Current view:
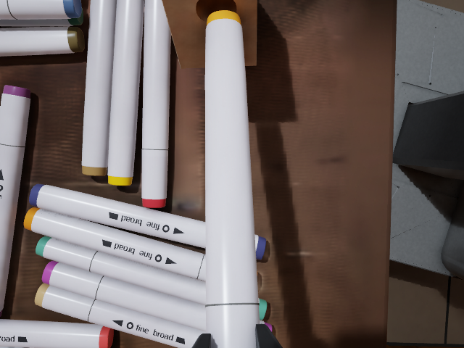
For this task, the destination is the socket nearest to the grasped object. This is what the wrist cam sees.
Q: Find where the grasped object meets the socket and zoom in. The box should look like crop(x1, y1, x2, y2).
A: crop(140, 0, 320, 180)
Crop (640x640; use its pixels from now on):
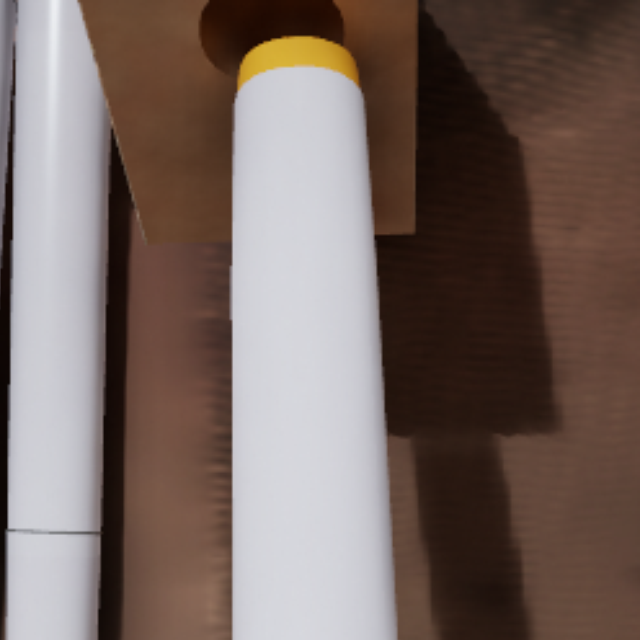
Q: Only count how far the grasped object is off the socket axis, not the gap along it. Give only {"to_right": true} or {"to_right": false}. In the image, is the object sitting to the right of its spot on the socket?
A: {"to_right": true}
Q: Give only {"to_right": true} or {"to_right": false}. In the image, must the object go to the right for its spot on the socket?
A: {"to_right": false}
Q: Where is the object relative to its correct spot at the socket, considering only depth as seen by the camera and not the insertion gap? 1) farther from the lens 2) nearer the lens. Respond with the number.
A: 1
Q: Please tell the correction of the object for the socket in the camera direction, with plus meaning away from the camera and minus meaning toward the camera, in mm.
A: -5 mm
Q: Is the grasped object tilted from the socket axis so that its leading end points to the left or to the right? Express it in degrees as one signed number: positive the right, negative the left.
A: -1.2
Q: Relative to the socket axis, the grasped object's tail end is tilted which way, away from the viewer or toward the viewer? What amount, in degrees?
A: away, 0.2°
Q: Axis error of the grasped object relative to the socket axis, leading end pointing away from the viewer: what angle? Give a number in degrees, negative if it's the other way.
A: -0.2
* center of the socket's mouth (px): [272, 34]
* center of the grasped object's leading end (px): [298, 74]
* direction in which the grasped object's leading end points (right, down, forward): [-0.03, -0.92, 0.39]
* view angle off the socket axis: 42.7°
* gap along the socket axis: 1 mm
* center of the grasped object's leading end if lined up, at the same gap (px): [272, 39]
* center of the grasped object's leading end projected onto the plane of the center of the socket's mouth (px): [298, 69]
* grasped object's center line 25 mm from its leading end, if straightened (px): [298, 243]
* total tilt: 1.2°
